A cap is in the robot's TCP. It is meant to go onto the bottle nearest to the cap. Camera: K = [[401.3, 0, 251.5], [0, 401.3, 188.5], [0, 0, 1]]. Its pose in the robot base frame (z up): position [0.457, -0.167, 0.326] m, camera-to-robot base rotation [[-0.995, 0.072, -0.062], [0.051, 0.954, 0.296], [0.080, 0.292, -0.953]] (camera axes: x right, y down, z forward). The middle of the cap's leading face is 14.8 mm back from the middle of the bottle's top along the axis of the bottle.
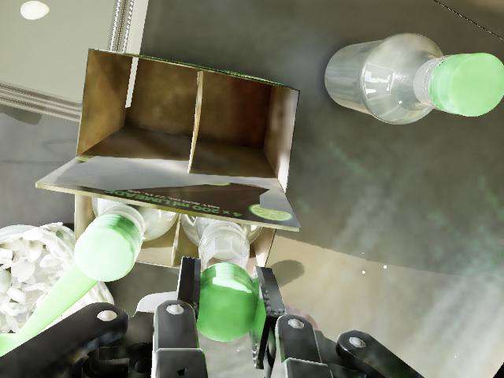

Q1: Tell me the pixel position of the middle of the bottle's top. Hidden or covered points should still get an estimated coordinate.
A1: [224, 268]
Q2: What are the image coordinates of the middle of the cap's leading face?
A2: [223, 290]
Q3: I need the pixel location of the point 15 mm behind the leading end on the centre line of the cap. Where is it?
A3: [225, 308]
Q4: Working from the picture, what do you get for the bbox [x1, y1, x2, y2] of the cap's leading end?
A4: [193, 262, 254, 318]
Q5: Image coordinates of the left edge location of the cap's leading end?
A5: [193, 292]
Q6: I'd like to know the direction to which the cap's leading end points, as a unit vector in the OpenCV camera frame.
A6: [-0.11, -0.21, 0.97]
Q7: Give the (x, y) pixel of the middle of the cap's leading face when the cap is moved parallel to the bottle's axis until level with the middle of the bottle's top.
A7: [223, 273]
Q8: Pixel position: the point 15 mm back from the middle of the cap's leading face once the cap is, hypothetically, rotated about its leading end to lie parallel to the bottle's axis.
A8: [224, 312]
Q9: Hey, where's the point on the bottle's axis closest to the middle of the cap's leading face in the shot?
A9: [225, 286]
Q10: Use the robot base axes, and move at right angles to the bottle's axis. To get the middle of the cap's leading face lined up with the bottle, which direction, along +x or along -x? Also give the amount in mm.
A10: -x, 0.8 mm
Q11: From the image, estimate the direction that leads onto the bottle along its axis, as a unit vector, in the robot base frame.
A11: [0.00, 0.00, -1.00]
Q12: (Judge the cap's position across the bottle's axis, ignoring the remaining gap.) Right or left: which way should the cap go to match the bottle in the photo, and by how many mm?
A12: Right, 0.7 mm
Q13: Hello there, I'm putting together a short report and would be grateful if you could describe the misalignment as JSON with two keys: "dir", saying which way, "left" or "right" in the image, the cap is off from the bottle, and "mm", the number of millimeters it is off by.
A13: {"dir": "left", "mm": 0.7}
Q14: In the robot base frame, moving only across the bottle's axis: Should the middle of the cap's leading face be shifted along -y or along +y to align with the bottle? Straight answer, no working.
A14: -y
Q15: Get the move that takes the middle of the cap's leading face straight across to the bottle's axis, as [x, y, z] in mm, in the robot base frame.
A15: [-0.8, -2.1, 0.0]
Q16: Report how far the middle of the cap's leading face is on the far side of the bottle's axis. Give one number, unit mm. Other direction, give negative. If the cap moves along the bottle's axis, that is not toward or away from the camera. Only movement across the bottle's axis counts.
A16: 2.2
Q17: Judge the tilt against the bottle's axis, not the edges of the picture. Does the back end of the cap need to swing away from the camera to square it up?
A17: Yes
